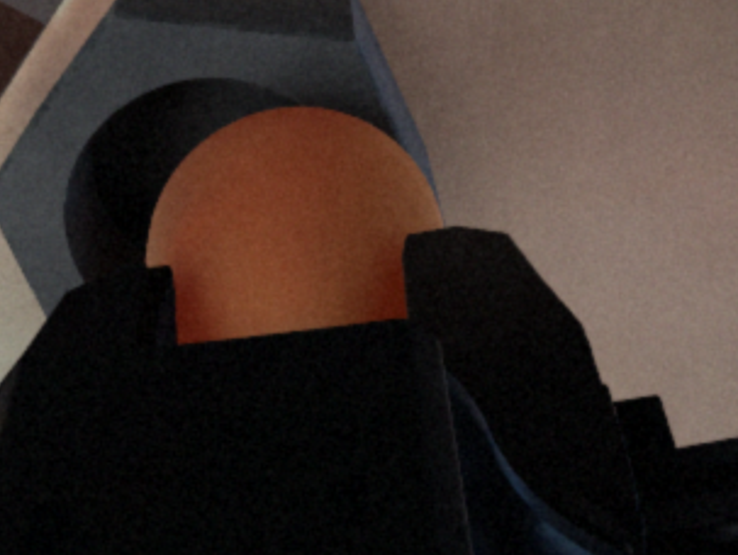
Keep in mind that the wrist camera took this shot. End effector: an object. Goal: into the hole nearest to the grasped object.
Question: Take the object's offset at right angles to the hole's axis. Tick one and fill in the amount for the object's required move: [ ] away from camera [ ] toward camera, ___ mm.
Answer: Toward camera, 1.3 mm

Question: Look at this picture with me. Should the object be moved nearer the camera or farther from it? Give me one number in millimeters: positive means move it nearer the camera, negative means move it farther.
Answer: +1.3 mm

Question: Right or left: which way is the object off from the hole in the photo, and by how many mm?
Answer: Right, 10.7 mm
